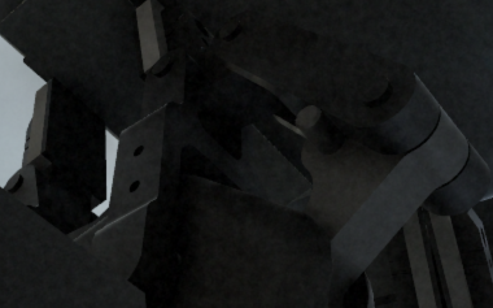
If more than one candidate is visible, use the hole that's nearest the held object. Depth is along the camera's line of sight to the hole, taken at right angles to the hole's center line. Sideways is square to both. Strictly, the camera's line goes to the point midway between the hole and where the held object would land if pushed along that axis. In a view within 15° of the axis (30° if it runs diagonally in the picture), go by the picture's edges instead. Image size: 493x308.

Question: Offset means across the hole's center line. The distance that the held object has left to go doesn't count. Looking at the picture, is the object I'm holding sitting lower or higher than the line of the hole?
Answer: lower

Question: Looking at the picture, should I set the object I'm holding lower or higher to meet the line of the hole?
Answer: higher

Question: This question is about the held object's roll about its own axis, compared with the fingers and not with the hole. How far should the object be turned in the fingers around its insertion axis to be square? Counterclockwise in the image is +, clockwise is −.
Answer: -2°

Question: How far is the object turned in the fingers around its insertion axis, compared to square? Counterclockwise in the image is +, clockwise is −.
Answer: 2°

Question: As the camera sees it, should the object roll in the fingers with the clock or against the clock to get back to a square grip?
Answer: with the clock

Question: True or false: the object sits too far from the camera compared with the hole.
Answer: True

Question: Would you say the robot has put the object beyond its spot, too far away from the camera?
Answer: Yes

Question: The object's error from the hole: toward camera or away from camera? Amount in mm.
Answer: Away from camera, 5.3 mm.

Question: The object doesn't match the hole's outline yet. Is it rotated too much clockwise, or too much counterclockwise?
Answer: It's rotated too much counterclockwise.
